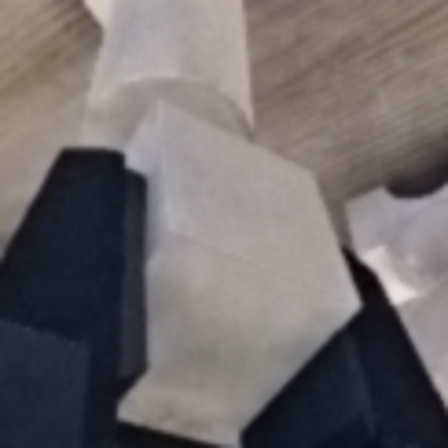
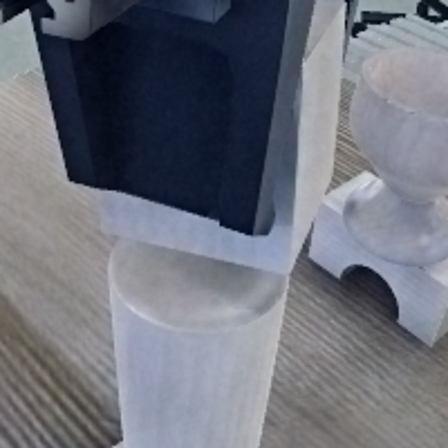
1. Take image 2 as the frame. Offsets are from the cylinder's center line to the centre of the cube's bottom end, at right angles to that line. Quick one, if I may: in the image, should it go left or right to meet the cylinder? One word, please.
left
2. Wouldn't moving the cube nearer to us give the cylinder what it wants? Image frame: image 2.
Yes
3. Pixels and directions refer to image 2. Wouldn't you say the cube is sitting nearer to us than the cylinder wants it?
No
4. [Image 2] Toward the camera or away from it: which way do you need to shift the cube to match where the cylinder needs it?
Toward
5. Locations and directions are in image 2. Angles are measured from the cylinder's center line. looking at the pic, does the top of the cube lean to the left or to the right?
left
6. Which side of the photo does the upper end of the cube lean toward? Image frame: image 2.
The left.
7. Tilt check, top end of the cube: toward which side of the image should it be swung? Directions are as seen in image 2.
Right
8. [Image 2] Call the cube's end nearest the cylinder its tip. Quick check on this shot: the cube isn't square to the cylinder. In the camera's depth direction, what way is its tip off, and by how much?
Toward the camera, 5°
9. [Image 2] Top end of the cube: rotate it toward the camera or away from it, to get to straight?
Toward
